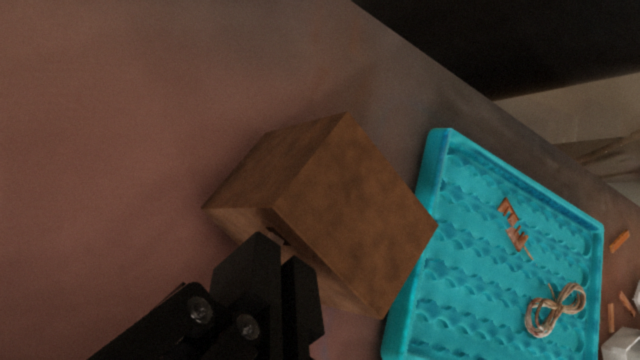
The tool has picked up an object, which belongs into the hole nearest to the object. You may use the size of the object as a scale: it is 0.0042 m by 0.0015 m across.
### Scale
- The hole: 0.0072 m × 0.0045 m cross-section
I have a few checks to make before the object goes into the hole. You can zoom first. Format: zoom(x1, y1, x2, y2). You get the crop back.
zoom(220, 190, 320, 290)
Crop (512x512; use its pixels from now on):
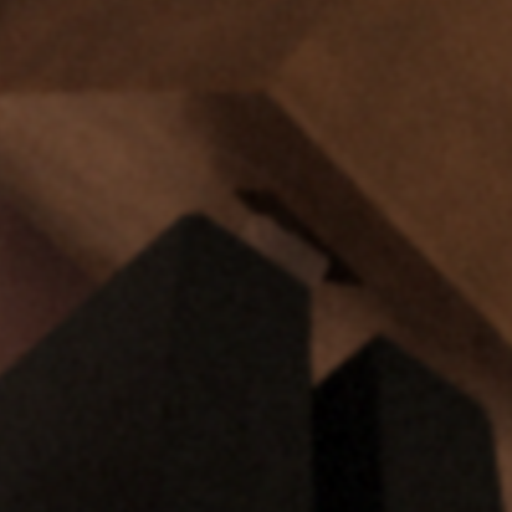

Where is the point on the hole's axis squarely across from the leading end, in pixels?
(284, 254)

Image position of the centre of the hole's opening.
(297, 237)

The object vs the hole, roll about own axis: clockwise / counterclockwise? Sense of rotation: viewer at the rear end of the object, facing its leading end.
Counterclockwise

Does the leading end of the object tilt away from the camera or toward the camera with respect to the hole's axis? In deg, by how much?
1° toward

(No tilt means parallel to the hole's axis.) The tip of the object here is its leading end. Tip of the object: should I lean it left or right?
Right.

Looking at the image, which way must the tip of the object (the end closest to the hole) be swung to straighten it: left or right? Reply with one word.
right

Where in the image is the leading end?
(292, 236)

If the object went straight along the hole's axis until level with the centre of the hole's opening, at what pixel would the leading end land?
(305, 219)

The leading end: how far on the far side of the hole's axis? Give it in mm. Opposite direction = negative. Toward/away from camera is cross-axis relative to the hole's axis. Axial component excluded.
-3.1

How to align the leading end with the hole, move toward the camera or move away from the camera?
Away

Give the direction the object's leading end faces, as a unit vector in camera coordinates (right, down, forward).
[0.44, -0.80, 0.41]

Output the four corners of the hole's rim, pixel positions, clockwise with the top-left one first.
(227, 188), (272, 190), (367, 287), (320, 282)
